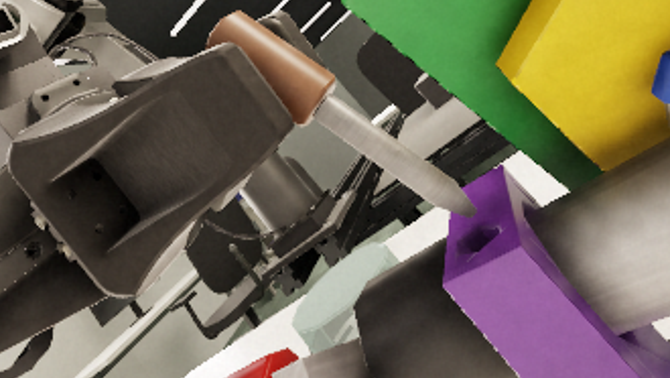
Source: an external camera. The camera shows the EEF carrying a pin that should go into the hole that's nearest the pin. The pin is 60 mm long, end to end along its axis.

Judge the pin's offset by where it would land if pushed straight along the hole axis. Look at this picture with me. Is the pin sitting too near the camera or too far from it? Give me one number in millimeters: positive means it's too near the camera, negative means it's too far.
-2.6 mm
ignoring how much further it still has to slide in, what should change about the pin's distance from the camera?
make it closer
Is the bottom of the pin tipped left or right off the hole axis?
Right
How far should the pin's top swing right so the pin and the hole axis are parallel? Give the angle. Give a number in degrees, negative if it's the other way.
14
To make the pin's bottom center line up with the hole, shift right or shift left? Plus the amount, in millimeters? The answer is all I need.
Left, 2.1 mm
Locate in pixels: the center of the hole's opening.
(477, 236)
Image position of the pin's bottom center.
(473, 214)
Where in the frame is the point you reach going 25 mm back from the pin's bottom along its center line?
(358, 131)
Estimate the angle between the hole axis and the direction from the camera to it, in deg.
69 degrees
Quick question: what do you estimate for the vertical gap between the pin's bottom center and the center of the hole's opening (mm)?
2.4 mm
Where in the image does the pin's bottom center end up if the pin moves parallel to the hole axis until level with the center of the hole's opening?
(483, 224)
